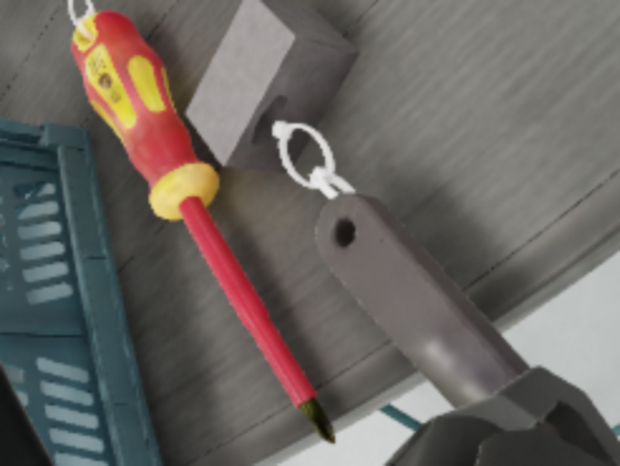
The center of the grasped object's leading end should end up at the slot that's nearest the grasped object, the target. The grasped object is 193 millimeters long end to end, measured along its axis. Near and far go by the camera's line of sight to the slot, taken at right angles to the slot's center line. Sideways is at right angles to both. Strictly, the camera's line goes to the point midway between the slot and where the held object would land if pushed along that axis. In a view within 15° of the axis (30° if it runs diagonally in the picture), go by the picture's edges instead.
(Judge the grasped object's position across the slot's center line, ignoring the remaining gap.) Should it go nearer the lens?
Yes
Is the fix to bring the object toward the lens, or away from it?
Toward the lens, 1.7 mm.
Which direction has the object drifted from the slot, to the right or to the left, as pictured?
It has drifted to the right.
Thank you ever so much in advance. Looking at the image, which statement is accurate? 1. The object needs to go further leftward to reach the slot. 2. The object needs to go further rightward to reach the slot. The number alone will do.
1
